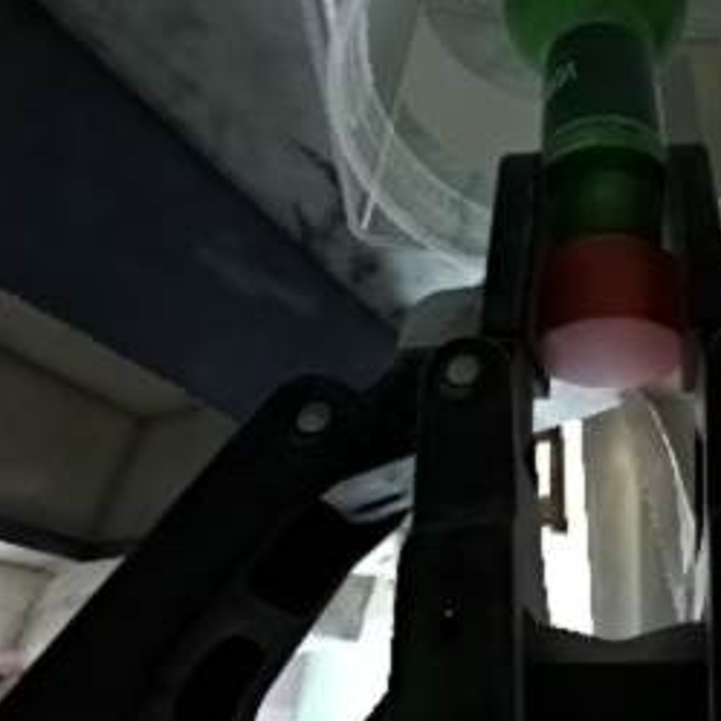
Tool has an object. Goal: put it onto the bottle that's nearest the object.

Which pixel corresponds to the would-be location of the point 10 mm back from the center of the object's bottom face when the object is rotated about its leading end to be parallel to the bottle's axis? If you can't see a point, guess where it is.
(609, 330)
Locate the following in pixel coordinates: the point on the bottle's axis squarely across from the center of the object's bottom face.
(607, 292)
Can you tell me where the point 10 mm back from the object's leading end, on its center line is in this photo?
(609, 331)
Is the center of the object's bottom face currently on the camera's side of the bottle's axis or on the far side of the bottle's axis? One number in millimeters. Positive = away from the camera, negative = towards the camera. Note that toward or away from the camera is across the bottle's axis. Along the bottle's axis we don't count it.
-4
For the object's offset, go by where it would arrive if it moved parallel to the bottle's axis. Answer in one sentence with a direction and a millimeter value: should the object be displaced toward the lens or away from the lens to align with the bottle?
It should be displaced 4 mm away from the lens.
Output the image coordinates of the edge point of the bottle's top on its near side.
(605, 227)
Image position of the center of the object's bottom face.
(608, 278)
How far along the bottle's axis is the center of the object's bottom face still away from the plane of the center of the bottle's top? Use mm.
5 mm
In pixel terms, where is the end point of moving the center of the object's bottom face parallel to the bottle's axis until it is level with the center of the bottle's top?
(607, 253)
